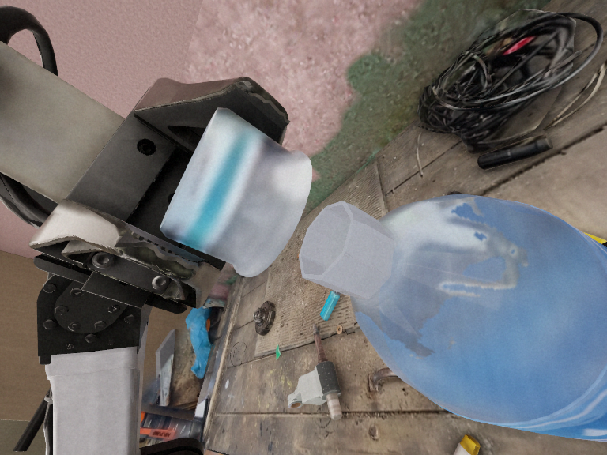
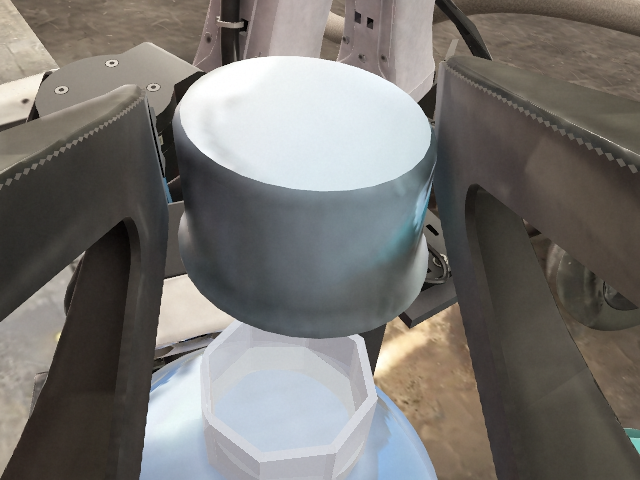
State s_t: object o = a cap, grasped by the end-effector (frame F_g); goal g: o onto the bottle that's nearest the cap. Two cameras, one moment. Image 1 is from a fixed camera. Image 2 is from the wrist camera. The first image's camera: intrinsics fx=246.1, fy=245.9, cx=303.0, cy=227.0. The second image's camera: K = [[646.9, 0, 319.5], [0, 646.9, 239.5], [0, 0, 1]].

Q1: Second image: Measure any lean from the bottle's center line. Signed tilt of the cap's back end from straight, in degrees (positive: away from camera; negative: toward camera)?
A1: +4.1°
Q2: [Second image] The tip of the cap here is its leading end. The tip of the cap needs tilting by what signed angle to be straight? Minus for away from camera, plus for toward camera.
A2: -4.1°
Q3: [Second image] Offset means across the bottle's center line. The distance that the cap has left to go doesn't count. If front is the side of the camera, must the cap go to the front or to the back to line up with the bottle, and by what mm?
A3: To the front, 8 mm.
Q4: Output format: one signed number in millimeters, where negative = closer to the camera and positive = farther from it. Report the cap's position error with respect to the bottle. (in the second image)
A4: 8
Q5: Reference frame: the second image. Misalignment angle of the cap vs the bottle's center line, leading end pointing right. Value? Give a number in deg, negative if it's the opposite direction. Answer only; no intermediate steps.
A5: -1.0
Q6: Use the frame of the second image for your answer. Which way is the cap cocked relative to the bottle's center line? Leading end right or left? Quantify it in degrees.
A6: Left, 1.0 degrees
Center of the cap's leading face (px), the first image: [270, 213]
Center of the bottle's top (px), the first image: [322, 239]
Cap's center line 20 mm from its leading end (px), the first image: [191, 175]
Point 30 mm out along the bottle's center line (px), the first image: [236, 198]
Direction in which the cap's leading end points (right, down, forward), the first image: [0.79, 0.38, 0.49]
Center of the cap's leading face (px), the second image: [303, 244]
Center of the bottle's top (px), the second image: [289, 375]
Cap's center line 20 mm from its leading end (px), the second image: [316, 120]
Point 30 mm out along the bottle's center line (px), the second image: [298, 244]
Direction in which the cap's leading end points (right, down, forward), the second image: [-0.09, 0.73, 0.68]
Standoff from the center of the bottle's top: 22 mm
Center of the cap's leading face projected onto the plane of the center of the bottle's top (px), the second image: [296, 335]
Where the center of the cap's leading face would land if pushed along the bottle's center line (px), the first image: [334, 244]
